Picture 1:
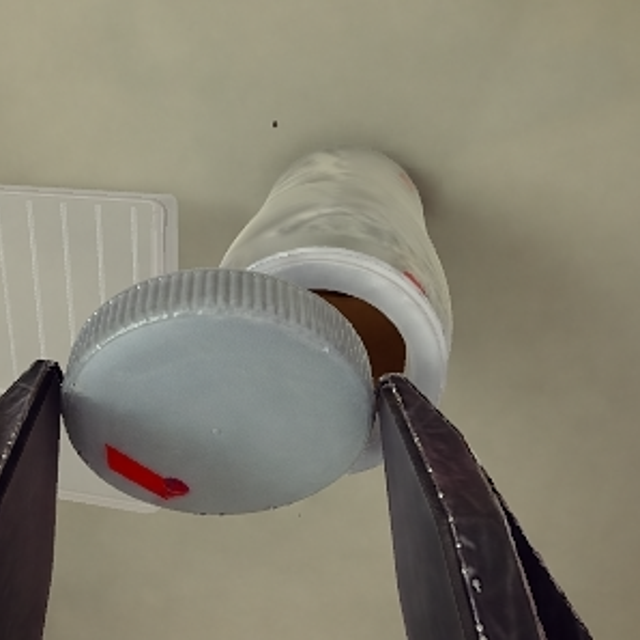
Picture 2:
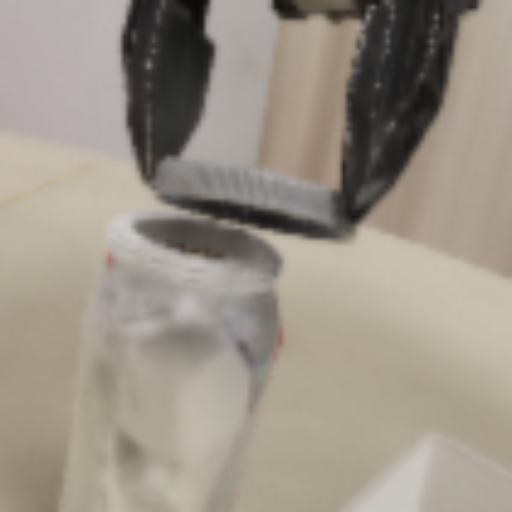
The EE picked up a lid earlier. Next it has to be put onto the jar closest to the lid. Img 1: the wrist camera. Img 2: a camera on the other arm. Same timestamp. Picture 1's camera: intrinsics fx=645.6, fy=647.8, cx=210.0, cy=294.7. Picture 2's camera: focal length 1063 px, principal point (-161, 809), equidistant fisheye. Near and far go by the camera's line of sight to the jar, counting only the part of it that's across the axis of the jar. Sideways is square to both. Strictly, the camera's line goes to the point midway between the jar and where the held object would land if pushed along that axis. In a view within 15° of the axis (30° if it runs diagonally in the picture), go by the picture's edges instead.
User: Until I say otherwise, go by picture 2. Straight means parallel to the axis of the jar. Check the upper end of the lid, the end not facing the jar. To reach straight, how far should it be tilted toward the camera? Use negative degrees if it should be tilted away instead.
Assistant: 20°
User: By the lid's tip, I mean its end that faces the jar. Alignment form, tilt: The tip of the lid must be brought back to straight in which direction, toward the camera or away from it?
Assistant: The tip must be brought back 20° away from the camera.
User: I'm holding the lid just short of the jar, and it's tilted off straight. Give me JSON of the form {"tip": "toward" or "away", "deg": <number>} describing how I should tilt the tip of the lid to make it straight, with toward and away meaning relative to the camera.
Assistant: {"tip": "away", "deg": 20}
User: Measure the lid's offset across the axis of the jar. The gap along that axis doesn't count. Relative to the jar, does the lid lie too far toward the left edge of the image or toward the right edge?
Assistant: It lies too far toward the right edge.
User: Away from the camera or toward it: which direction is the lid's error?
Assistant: Toward the camera.
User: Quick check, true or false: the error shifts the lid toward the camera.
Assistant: True
